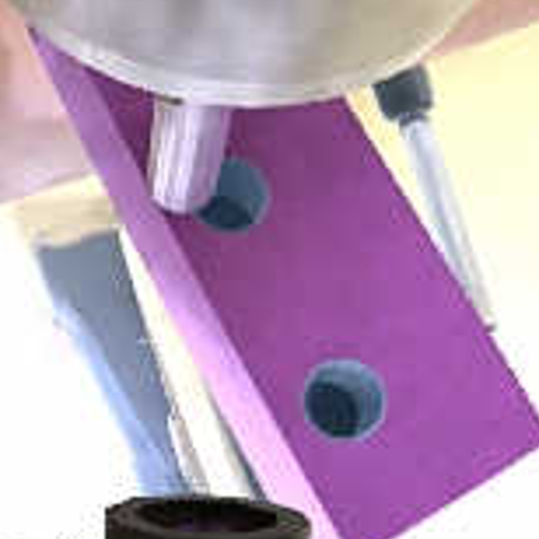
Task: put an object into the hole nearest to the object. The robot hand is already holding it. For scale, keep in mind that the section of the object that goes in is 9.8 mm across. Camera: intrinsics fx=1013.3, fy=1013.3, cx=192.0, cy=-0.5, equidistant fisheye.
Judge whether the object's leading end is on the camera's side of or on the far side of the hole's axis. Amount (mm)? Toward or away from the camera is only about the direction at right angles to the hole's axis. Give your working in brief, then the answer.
Leading end at [181, 181], hole at [228, 195]
Gap along the axis ≈ 9.2 mm
Pushed straight in, it lands at [178, 203]
Its miss has a component of 18.2 px towards the camera
Scale that way ≈ 6.02 px/mm
Offset = 18.2 / 6.02 = 3.0 mm
Answer: camera's side, 3.0 mm
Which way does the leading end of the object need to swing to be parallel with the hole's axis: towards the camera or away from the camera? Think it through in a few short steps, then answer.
If it were straight, the object would be seen about 21° from end-on
It's seen about 27° from end-on
Its tail end leans 27 - 21 = 6° away from the camera, so its leading end points towards the camera
Answer: away
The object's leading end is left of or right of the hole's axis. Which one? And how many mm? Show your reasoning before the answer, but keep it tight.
Leading end at [181, 181], hole at [228, 195]
Gap along the axis ≈ 9.2 mm
Pushed straight in, it lands at [178, 203]
Its miss has a component of 47.4 px left
Scale that way ≈ 6.47 px/mm
Offset = 47.4 / 6.47 = 7.3 mm
Answer: left, 7.3 mm
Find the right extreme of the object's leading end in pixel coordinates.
[215, 188]
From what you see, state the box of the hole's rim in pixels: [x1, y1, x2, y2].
[190, 160, 265, 230]
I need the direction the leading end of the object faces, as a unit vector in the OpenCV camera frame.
[-0.09, 0.60, 0.79]
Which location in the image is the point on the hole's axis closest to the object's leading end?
[234, 173]
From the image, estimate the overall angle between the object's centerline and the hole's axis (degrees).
6°
